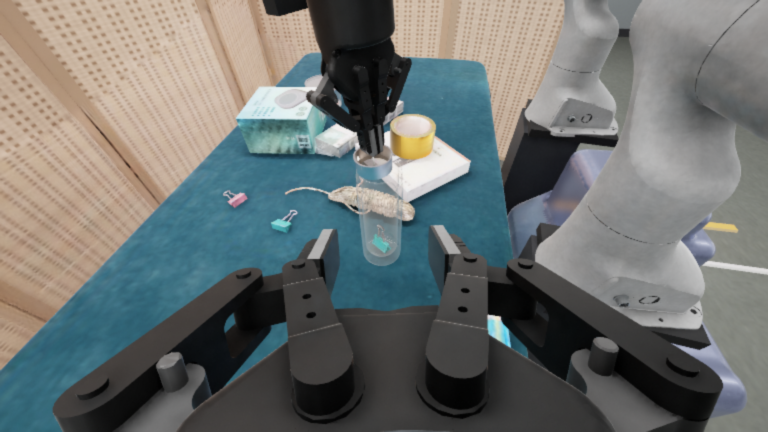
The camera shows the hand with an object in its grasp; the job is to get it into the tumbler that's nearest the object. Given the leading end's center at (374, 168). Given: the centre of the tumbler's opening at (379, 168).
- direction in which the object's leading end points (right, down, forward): [0.07, 0.68, 0.73]
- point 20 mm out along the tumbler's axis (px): (378, 156)
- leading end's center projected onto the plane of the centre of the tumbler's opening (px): (374, 169)
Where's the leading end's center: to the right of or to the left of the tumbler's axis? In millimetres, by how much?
6.0 mm left
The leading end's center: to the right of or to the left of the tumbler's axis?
left
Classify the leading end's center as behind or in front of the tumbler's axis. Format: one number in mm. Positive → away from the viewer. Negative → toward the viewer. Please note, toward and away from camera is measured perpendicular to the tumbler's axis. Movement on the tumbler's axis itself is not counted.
-1.7
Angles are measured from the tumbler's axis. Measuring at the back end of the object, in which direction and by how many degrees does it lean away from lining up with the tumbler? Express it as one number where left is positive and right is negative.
+3°
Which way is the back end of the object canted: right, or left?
It's canted left.
